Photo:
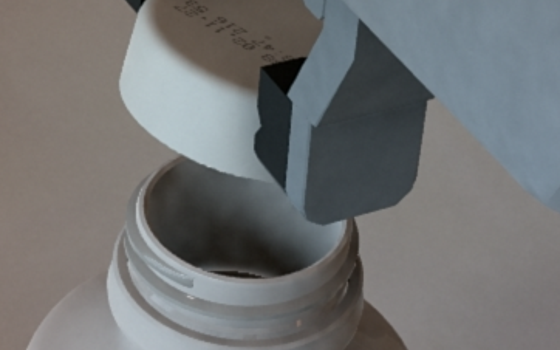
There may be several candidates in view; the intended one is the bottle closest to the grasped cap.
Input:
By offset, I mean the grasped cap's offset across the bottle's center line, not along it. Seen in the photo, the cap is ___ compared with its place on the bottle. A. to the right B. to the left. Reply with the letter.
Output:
B

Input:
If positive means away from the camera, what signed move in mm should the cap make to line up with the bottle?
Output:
+4 mm

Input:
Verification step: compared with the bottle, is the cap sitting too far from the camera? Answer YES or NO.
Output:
NO

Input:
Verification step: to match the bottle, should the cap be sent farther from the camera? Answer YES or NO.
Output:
YES

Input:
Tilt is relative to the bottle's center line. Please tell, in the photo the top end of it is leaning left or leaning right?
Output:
right

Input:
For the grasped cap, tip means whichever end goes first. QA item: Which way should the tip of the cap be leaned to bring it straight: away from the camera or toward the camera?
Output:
The tip should be leaned 9.5° away from the camera.

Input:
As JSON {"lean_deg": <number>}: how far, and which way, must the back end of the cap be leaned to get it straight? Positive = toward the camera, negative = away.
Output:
{"lean_deg": 9.5}
